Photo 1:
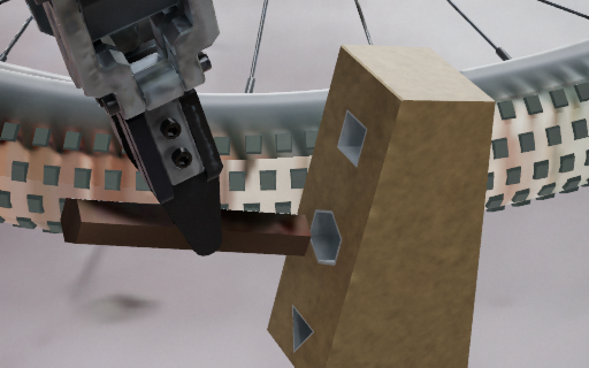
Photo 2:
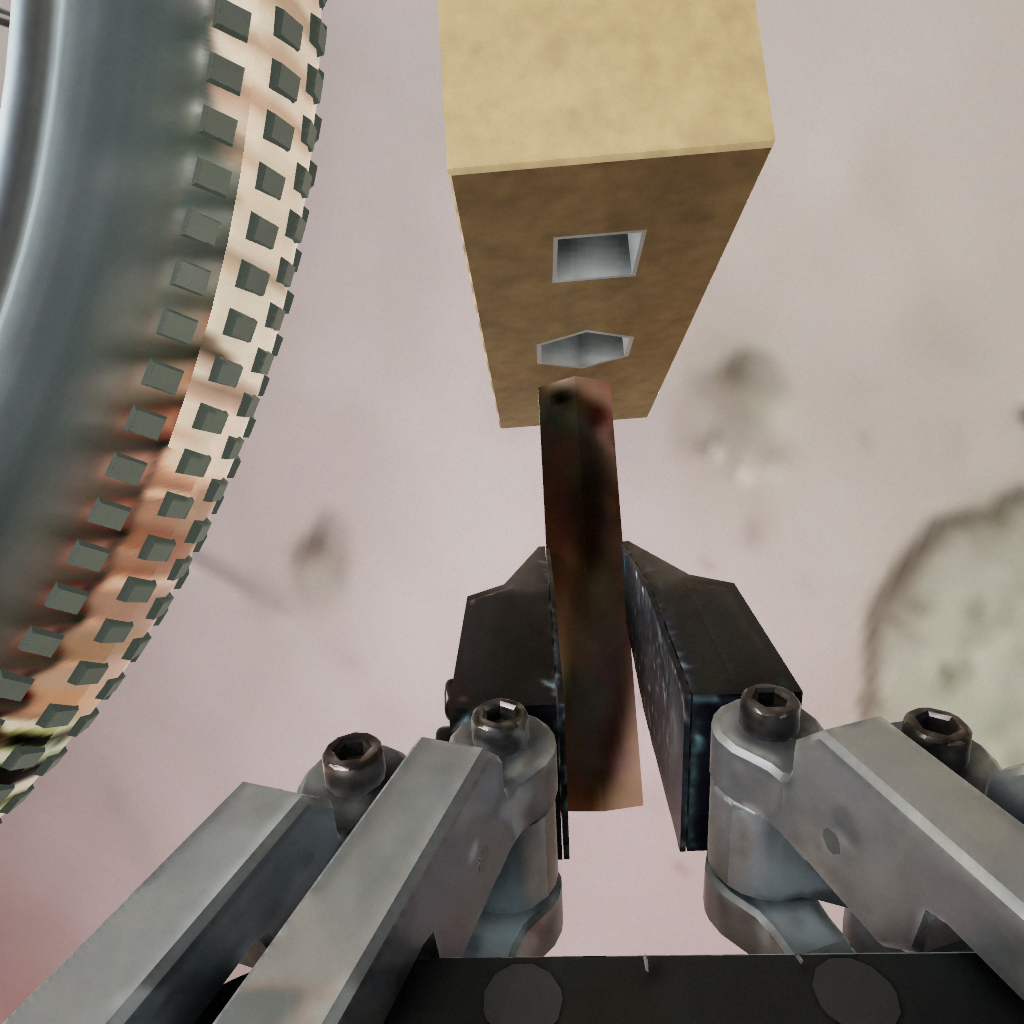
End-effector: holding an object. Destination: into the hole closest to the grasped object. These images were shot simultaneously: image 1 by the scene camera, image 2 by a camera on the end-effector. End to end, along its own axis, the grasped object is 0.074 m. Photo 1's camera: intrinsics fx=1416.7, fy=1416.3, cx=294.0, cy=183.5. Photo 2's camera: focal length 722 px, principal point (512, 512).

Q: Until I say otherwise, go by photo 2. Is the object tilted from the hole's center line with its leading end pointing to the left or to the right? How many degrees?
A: left, 1°

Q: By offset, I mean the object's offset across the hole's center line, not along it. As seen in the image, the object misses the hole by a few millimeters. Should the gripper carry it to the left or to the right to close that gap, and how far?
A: To the right, 2.7 mm

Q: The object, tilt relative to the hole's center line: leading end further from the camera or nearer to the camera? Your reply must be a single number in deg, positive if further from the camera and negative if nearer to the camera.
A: 5

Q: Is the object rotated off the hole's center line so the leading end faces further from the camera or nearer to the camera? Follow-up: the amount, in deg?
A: further, 5°
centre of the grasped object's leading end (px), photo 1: (298, 234)
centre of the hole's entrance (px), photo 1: (325, 237)
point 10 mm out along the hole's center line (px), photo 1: (296, 238)
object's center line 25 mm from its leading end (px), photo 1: (226, 231)
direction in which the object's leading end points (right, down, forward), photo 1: [0.85, 0.06, 0.53]
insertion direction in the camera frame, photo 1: [0.87, -0.02, 0.49]
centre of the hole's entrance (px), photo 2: (583, 350)
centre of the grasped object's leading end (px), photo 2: (573, 392)
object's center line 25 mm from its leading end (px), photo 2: (586, 518)
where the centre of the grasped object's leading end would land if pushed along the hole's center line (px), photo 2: (569, 352)
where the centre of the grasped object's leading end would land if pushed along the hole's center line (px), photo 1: (320, 234)

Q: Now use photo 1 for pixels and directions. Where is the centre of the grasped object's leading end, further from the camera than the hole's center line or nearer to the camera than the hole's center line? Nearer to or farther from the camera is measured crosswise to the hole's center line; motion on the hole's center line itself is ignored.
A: further

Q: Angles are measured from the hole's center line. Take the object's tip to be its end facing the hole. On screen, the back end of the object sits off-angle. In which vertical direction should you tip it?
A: Down

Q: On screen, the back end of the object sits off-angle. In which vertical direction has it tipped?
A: Up
